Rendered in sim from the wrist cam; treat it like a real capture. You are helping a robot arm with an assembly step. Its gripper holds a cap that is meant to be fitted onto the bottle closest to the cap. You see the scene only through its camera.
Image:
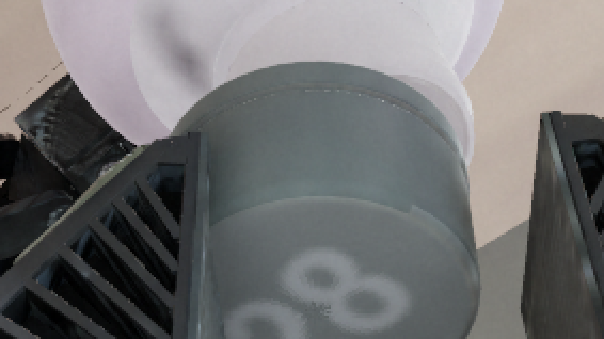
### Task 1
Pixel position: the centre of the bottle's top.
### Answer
[367, 163]
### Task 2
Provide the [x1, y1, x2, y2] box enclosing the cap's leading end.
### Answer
[159, 57, 465, 285]
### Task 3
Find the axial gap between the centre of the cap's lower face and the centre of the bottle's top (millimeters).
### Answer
3.9 mm
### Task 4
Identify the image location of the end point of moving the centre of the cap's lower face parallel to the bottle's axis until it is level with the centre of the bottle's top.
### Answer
[303, 155]
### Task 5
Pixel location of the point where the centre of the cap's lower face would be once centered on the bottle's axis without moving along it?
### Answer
[377, 187]
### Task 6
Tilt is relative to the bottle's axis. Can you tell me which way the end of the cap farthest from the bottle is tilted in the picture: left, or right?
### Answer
Left
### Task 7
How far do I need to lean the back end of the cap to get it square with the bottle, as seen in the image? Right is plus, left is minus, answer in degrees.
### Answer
12°
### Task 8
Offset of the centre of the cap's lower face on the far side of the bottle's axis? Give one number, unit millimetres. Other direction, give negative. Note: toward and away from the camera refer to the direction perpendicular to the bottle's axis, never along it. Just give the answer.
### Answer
-4.5
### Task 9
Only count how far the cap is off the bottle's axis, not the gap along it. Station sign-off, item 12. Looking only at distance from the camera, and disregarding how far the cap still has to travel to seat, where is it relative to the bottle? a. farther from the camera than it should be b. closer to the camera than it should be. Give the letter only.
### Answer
b
